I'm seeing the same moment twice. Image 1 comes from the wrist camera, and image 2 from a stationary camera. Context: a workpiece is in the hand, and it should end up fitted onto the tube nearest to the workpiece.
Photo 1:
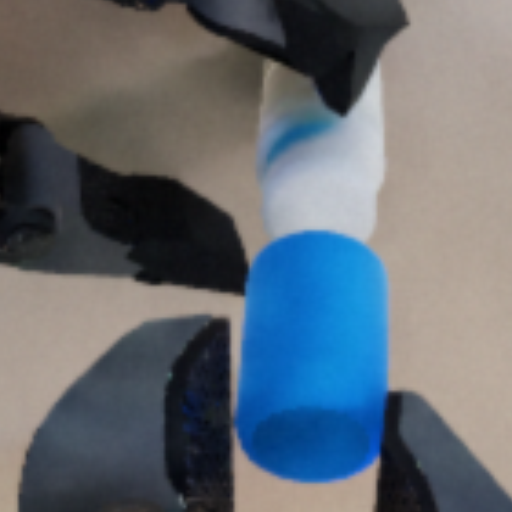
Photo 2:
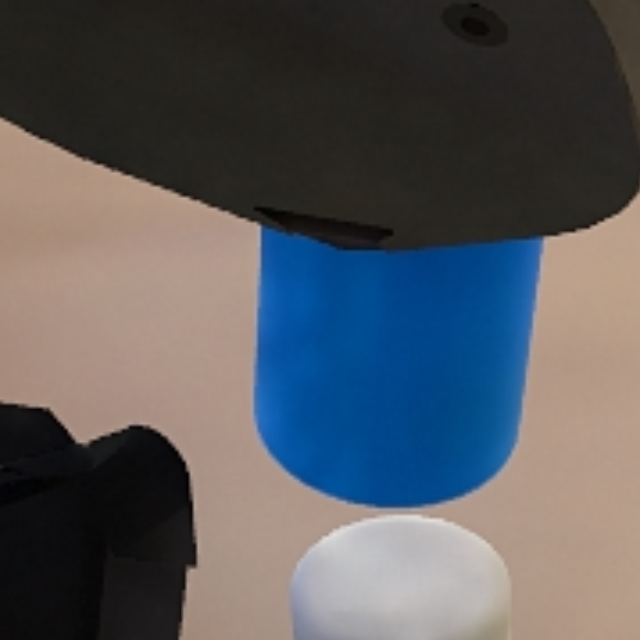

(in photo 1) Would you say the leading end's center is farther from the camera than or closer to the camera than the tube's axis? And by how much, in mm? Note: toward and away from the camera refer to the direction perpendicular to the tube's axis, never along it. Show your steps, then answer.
Photo 1: leading end at (317, 282), tube at (318, 218)
Photo 2: leading end at (387, 417), tube at (400, 581)
Let g be the gap along the axis, d the offset away from photo 1's camera, and s the offset to the right in photo 1
s ≈ 0.1 mm
In photo 1 it looks 11.2 mm out along the axis: 0.56 g + 0.83 d = 11.2
In photo 2 it looks 15.4 mm out along the axis: 0.73 g - 0.27 d + 0.63 s = 15.4
Solving: g = 20.8 mm, d = -0.5 mm
Answer: 0.5 mm closer
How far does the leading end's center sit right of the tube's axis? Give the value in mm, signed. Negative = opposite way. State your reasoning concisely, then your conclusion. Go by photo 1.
Leading end at (317, 282), tube at (318, 218)
Gap along the axis ≈ 20.9 mm
Pushed straight on, it lands at (319, 215)
Its miss has a component of 0.8 px right
Scale that way ≈ 5.3 px/mm
Offset = 0.8 / 5.3 = 0.2 mm
Answer: +0.2
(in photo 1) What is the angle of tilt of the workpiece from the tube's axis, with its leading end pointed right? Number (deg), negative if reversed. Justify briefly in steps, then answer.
Leading end at (317, 282)
30 mm back along its center line: (311, 414)
If it were straight, that would be at (314, 400)
The difference has a component of 2.1 px left
At about 6.39 px/mm, that's 2.1 / 6.39 = 0.3 mm
Its rear end leans asin(0.3 / 30) = 1° that way, so its leading end points right
Answer: +1
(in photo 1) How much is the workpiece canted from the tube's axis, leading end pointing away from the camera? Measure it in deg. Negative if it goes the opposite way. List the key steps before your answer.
If it were straight, the workpiece would be seen about 37° from end-on
It's seen about 44° from end-on
Its rear end leans 44 - 37 = 7° farther from the camera, so its leading end points closer to the camera
Answer: -7
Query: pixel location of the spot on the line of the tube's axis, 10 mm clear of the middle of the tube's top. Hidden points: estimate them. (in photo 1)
(317, 249)
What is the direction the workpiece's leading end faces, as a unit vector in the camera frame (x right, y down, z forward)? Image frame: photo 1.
[0.06, -0.74, 0.67]
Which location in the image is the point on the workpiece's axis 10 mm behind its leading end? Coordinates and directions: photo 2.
(394, 335)
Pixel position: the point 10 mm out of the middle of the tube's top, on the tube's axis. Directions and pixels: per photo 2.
(396, 506)
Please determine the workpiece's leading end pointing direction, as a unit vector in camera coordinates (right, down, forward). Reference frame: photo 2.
[-0.18, 0.68, 0.71]
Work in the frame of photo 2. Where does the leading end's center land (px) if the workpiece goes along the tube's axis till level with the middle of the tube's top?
(395, 578)
